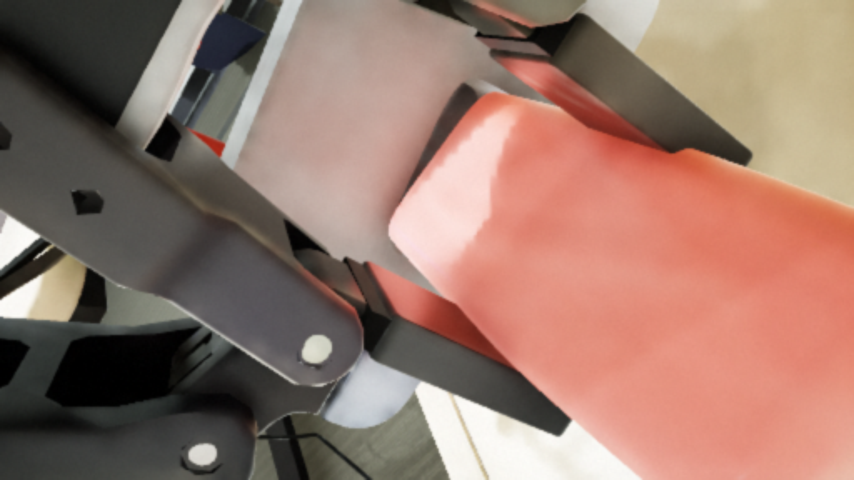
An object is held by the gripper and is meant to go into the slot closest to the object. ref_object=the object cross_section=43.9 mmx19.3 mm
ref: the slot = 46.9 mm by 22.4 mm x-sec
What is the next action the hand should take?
Twist the object 12° counterclockwise, as seen from its rear end. Then slide it straight in.
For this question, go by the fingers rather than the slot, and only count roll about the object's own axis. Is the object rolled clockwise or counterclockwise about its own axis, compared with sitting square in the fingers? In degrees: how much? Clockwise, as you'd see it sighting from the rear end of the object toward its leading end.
clockwise, 6°
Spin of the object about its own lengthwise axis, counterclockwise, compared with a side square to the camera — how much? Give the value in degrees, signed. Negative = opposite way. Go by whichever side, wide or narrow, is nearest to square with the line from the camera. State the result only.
-6
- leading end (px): [461, 179]
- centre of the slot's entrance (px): [457, 177]
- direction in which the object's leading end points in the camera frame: [-0.33, -0.32, 0.89]
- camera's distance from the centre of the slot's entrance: 14.8 cm
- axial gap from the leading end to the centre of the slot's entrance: 2.8 mm
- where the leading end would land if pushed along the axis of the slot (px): [457, 176]
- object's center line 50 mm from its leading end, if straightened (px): [572, 251]
